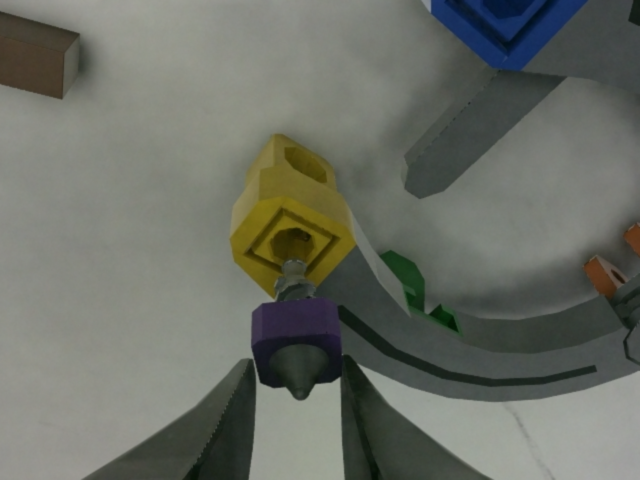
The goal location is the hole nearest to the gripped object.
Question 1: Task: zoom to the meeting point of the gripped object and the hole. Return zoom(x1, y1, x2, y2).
zoom(220, 190, 360, 330)
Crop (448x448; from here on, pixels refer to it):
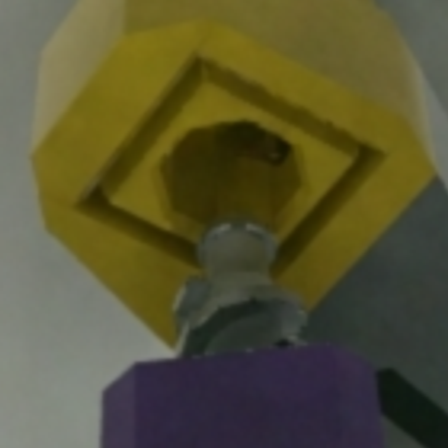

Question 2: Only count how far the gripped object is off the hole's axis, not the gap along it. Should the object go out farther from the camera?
No

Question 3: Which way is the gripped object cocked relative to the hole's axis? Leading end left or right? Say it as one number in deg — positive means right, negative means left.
-1

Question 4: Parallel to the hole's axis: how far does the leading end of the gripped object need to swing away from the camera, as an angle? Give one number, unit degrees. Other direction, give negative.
4

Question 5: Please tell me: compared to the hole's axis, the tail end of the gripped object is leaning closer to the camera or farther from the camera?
Farther

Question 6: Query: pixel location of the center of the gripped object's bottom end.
[235, 228]

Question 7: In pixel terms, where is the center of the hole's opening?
[231, 182]

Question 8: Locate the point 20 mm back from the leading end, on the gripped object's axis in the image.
[245, 404]

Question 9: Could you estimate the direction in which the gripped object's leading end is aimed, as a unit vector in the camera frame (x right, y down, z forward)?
[-0.07, -0.68, 0.73]

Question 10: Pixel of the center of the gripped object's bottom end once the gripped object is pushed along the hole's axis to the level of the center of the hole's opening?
[235, 220]

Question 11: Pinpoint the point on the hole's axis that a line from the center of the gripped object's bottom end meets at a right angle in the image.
[231, 190]
